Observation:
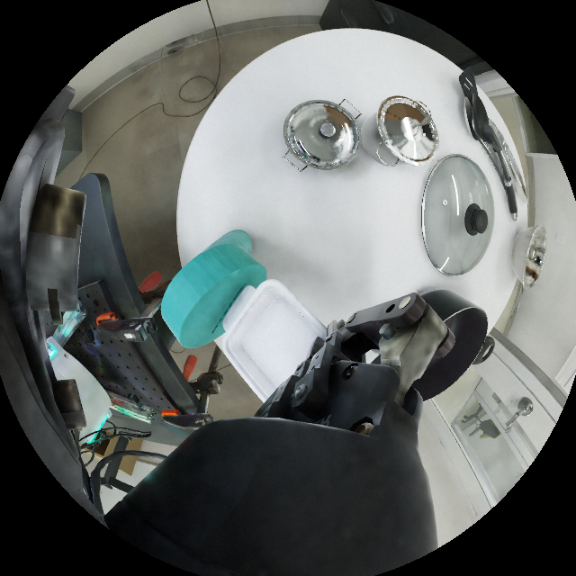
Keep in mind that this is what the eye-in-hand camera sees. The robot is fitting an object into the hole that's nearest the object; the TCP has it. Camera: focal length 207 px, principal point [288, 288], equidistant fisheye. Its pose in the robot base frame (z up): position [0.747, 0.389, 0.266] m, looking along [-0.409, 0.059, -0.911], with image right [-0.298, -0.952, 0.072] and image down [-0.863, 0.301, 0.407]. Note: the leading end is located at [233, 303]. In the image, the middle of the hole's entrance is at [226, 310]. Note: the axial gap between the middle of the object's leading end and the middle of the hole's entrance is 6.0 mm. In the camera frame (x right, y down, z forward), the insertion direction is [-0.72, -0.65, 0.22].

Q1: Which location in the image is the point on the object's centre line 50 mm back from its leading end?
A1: [265, 341]
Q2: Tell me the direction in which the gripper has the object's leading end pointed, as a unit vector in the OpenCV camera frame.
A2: [-0.66, -0.66, 0.35]
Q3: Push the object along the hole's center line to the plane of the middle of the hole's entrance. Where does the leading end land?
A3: [229, 299]
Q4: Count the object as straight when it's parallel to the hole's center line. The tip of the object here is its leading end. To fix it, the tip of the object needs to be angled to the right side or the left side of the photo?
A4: It needs to be angled to the left side.
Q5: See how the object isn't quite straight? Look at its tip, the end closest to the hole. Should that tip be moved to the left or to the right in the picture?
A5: Left
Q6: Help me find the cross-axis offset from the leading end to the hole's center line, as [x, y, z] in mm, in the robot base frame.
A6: [-13.6, 11.3, -7.0]
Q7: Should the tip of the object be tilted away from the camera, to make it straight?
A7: No
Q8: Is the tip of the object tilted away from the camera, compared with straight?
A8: Yes
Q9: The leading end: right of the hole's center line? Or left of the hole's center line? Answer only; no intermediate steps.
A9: right
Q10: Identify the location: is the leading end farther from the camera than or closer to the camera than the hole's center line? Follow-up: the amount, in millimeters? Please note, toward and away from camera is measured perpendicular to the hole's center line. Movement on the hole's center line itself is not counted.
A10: Can't tell exactly from this view: probably between 23.0 mm closer and 10.0 mm closer. I'd look again from closer, or from another side.
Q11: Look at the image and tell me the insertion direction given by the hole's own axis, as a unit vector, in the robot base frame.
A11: [0.69, 0.50, -0.52]
